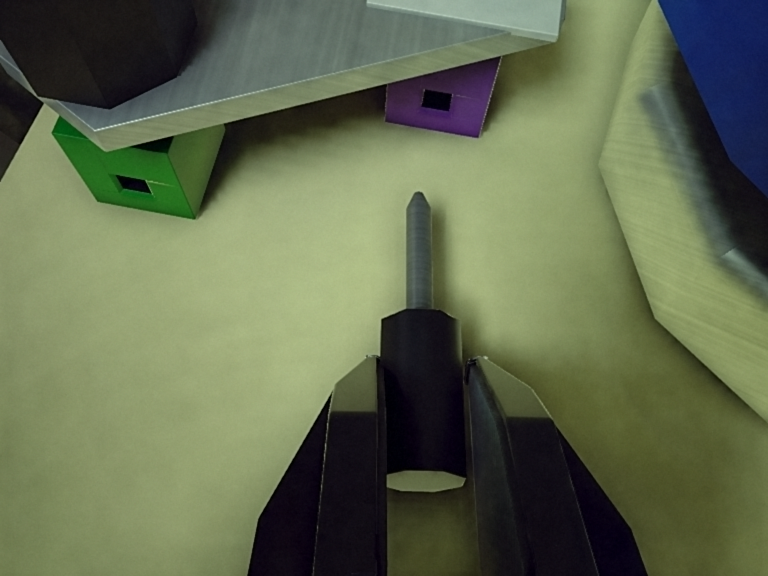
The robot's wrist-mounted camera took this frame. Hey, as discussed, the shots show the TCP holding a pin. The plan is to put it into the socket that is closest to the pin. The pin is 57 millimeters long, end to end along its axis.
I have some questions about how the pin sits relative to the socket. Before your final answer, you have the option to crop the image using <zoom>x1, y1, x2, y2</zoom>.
<zoom>260, 0, 620, 360</zoom>
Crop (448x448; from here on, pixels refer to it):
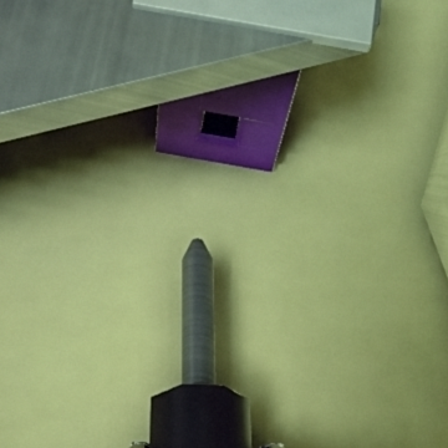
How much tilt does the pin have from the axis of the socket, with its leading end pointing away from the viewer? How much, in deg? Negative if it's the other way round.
5.8
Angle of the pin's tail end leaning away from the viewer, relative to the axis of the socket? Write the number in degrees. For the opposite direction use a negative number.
-5.8
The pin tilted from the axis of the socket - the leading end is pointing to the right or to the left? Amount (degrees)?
9.5 degrees left
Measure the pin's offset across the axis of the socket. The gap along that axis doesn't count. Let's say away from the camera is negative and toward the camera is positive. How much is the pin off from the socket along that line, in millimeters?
+2.4 mm
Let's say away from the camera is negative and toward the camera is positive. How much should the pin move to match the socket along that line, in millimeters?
-2.4 mm
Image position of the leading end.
(197, 240)
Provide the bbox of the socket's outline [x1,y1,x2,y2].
[200, 112, 238, 141]
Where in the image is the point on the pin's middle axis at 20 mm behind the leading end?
(198, 349)
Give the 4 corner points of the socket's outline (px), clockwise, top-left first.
(203, 112), (238, 118), (235, 141), (200, 136)
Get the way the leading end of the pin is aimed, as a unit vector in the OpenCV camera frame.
[0.02, -0.88, 0.48]
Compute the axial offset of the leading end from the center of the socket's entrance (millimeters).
24.7
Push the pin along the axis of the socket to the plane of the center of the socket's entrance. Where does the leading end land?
(221, 118)
